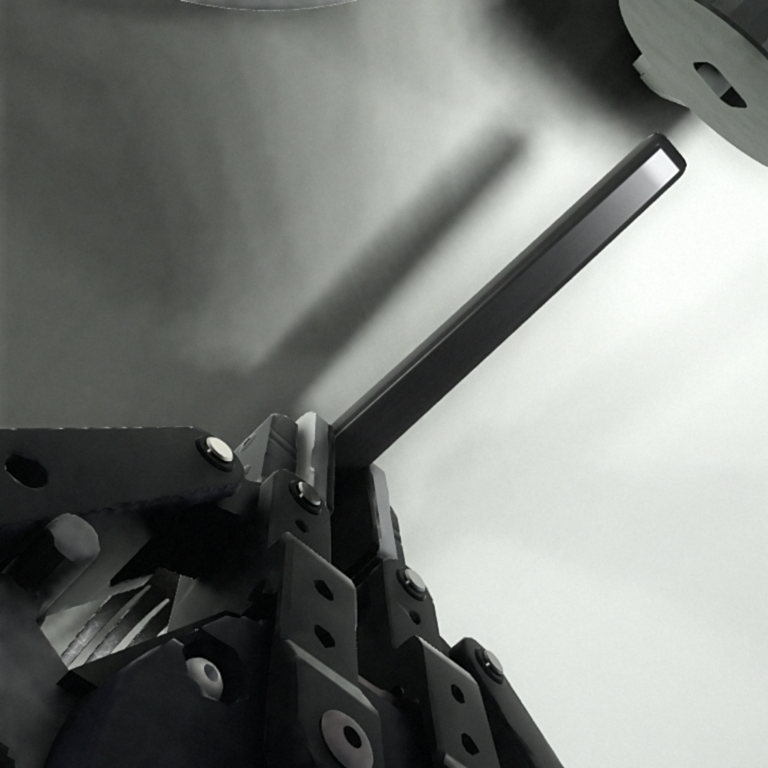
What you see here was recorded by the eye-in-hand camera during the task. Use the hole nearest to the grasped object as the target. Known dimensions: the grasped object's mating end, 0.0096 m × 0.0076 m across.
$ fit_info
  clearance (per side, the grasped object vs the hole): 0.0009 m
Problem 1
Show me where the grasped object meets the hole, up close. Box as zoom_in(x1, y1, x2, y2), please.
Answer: zoom_in(488, 0, 768, 280)
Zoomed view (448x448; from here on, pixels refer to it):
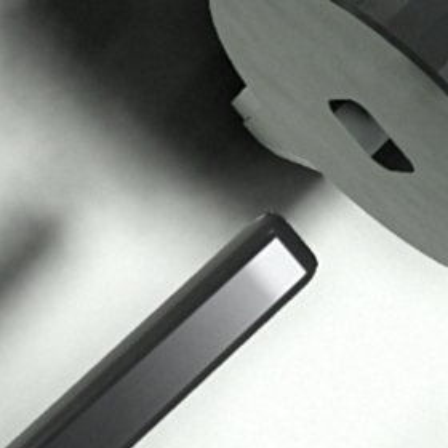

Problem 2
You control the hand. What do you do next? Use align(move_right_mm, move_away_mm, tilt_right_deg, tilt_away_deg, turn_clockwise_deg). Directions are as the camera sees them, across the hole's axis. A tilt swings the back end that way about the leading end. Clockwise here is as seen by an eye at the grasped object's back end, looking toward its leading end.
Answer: align(-2.1, 1.0, 3, -4, 1)

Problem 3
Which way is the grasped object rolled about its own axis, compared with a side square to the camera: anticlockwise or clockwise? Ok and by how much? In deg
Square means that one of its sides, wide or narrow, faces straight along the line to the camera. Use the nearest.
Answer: Clockwise, 18°
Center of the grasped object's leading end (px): (298, 235)
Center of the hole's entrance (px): (370, 136)
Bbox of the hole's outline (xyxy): [328, 99, 414, 172]
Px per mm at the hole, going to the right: 8.8
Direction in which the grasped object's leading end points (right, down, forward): [0.70, -0.65, -0.28]
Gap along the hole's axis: 13.2 mm
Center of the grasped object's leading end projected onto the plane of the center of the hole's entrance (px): (385, 146)
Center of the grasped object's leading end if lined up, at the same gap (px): (283, 224)
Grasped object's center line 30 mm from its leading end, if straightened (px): (109, 426)
